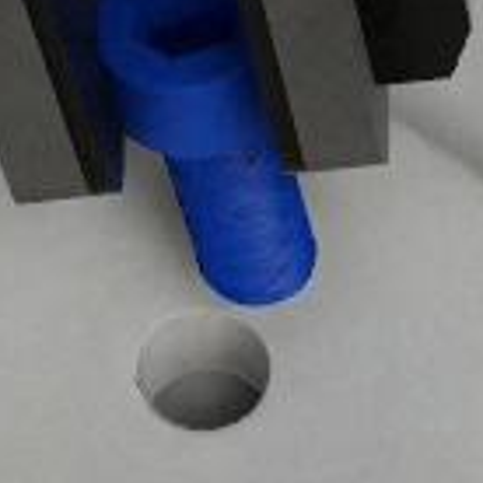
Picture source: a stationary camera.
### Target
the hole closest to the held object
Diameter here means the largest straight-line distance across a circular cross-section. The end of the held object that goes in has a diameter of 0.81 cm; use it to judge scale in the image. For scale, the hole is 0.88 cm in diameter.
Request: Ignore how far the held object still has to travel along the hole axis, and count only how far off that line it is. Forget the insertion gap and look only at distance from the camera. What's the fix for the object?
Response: Move it toward the camera.

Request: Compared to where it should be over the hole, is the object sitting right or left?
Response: right

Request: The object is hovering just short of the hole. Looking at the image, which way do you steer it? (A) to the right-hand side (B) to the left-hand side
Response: B

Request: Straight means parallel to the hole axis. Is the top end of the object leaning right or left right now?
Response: Left

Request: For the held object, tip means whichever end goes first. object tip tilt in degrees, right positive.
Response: 7.7

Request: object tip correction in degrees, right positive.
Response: -7.7

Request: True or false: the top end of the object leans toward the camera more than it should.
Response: False

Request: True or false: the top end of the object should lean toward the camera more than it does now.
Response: True
